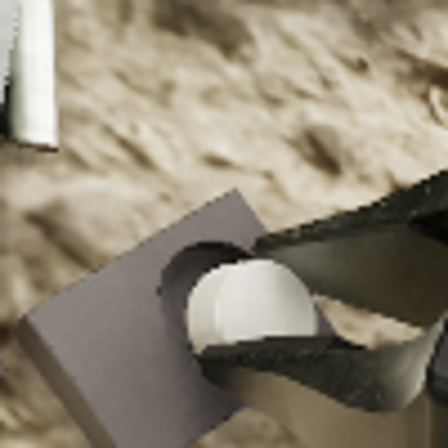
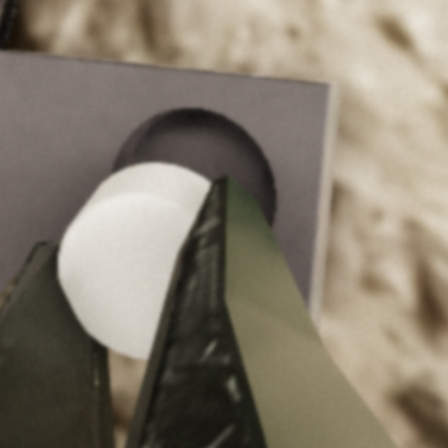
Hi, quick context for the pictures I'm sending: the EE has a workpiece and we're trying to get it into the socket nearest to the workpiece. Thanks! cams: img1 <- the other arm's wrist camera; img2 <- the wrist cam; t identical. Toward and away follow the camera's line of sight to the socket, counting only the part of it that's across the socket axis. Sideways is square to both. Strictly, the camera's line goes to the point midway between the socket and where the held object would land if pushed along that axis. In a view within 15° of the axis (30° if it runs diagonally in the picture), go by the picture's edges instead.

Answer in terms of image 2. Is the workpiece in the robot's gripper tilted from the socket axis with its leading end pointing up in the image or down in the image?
up
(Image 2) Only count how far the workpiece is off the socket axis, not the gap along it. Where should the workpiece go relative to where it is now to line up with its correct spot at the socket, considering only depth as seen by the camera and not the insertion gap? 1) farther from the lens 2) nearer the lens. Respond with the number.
2
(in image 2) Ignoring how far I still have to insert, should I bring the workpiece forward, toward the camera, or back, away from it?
I should bring it forward.
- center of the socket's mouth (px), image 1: (219, 299)
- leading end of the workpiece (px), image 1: (235, 323)
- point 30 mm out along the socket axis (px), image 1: (259, 269)
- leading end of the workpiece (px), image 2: (162, 238)
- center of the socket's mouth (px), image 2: (189, 194)
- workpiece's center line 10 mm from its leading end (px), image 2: (149, 266)
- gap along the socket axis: 6 mm
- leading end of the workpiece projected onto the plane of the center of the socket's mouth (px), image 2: (172, 232)
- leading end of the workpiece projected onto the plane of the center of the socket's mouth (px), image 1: (228, 328)
